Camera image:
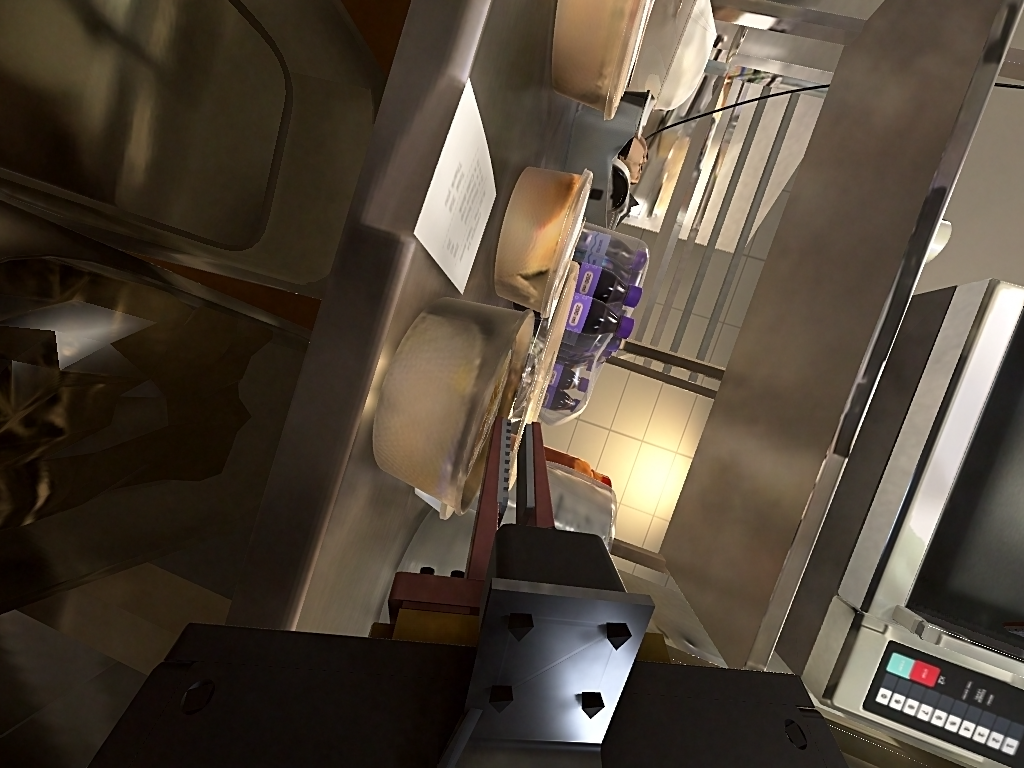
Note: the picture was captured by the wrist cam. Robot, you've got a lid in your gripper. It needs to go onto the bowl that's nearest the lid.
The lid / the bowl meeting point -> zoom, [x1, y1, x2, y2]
[270, 130, 790, 650]
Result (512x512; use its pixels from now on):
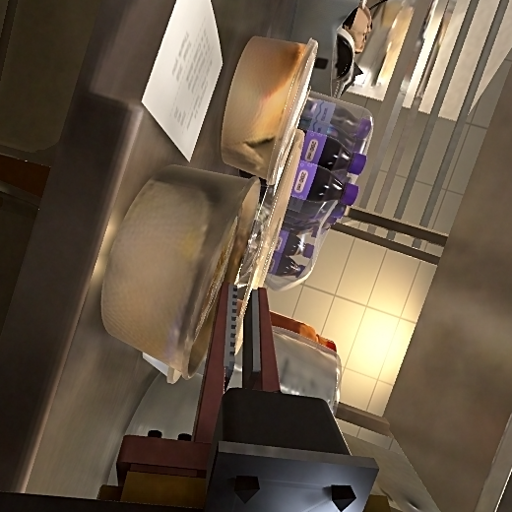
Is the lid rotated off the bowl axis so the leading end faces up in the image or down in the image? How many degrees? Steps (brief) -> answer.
Leading end at [262, 243]
10 mm back along its center line: [276, 247]
If it were straight, that would be at [276, 247]
The difference has a component of 0.4 px up in the image
At about 1.51 px/mm, that's 0.4 / 1.51 = 0.3 mm
Its tail end leans asin(0.3 / 10) = 2° that way, so its leading end points down in the image
Answer: 2° down
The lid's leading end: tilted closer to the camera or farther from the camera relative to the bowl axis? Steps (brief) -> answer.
If it were straight, the lid would be seen about 88° from end-on
It's seen about 86° from end-on
Its tail end leans 88 - 86 = 2° closer to the camera, so its leading end points farther from the camera
Answer: farther
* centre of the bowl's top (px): [228, 277]
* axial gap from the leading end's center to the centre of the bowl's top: 15.5 mm
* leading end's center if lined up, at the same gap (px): [248, 284]
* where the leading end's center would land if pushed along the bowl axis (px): [240, 235]
